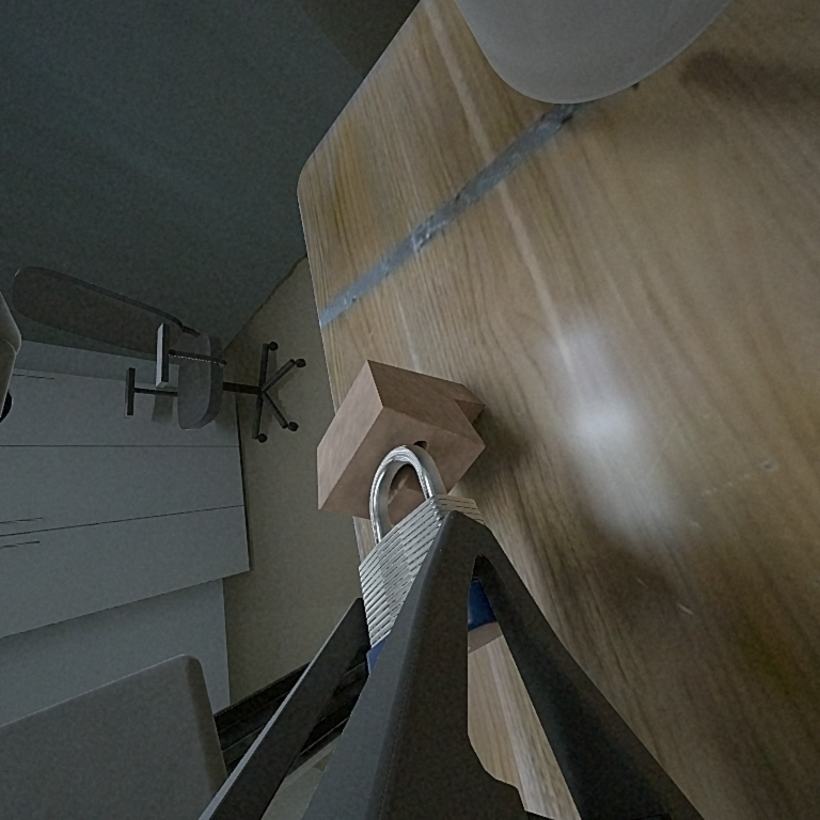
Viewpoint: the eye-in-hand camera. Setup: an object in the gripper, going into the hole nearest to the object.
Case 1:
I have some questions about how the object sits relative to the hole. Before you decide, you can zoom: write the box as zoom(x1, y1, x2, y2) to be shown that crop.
zoom(260, 320, 580, 640)
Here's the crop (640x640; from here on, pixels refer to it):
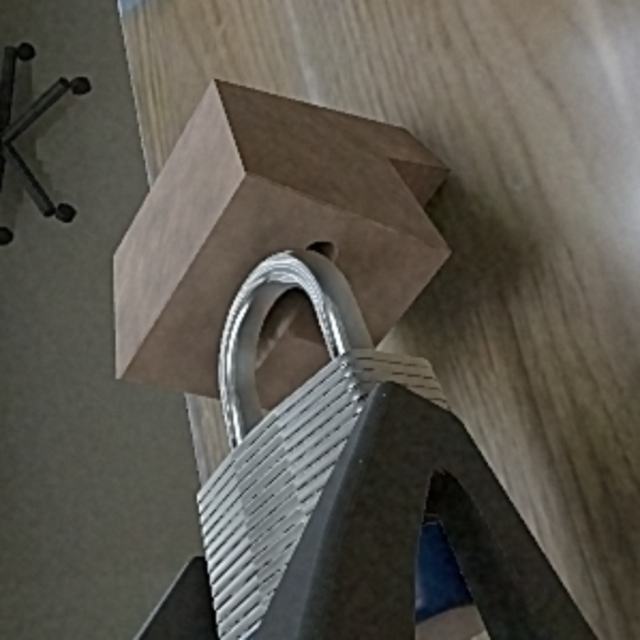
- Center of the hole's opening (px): (281, 310)
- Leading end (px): (260, 271)
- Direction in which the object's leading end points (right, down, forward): [-0.26, -0.68, 0.68]
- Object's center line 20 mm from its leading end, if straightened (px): (280, 336)
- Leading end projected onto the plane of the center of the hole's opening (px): (258, 265)
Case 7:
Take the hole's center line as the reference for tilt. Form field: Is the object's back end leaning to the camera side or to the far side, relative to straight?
The back end leans 12° to the far side.
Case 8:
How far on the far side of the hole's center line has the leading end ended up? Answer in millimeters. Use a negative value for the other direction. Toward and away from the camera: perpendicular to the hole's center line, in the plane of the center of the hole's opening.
-15.5
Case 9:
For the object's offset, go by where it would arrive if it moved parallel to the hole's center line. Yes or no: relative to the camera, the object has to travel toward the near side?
No
